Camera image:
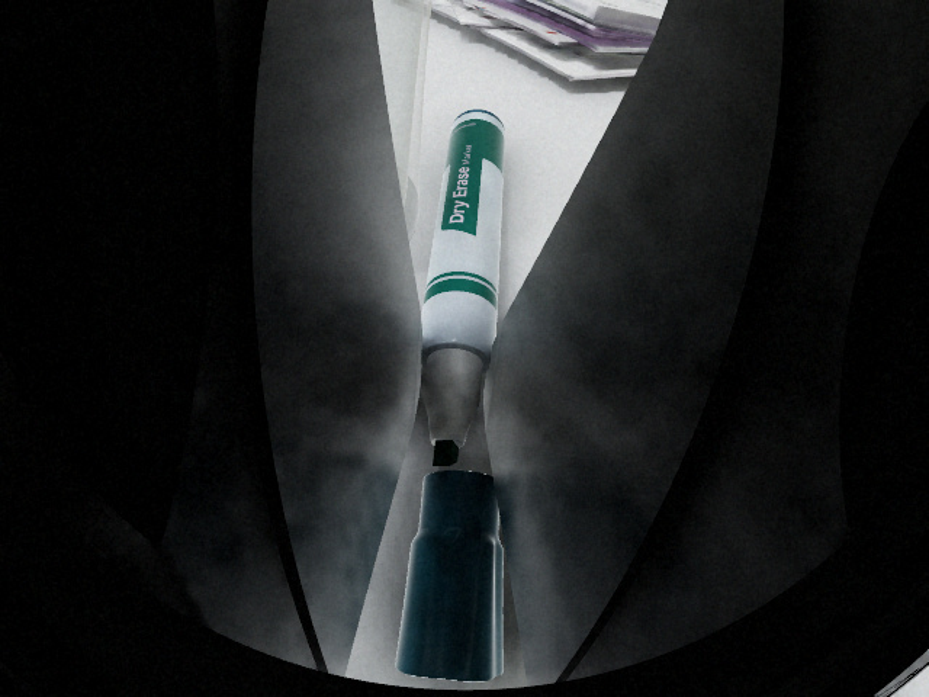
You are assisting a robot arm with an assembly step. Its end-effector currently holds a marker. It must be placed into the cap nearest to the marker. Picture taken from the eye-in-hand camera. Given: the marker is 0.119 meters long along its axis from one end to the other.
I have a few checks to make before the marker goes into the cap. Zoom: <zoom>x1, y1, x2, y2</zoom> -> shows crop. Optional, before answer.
<zoom>280, 310, 510, 540</zoom>
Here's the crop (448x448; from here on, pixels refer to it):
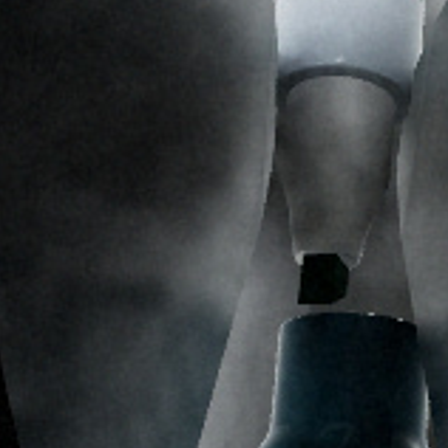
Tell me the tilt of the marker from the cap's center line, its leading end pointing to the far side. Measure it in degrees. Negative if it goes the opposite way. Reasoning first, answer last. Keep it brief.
Leading end at (319, 308)
30 mm back along its center line: (344, 49)
If it were straight, that would be at (341, 49)
The difference has a component of 0.0 px to the far side
At about 5.03 px/mm, that's 0.0 / 5.03 = 0.0 mm
Its tail end leans asin(0.0 / 30) = 0° that way
=> 0
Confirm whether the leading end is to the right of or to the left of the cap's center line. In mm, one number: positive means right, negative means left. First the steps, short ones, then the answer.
Leading end at (319, 308), cap at (354, 332)
Gap along the axis ≈ 2.2 mm
Pushed straight in, it lands at (317, 330)
Its miss has a component of 37.1 px left
Scale that way ≈ 10.68 px/mm
Offset = 37.1 / 10.68 = 3.5 mm
=> -3.5
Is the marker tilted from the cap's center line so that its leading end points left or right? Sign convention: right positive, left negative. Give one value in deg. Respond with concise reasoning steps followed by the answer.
Leading end at (319, 308)
30 mm back along its center line: (344, 49)
If it were straight, that would be at (341, 49)
The difference has a component of 3.5 px right
At about 8.99 px/mm, that's 3.5 / 8.99 = 0.4 mm
Its tail end leans asin(0.4 / 30) = 1° that way, so its leading end points left
=> -1
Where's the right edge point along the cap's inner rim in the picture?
(421, 336)
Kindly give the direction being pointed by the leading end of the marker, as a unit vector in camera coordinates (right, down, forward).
[-0.07, 0.84, -0.54]
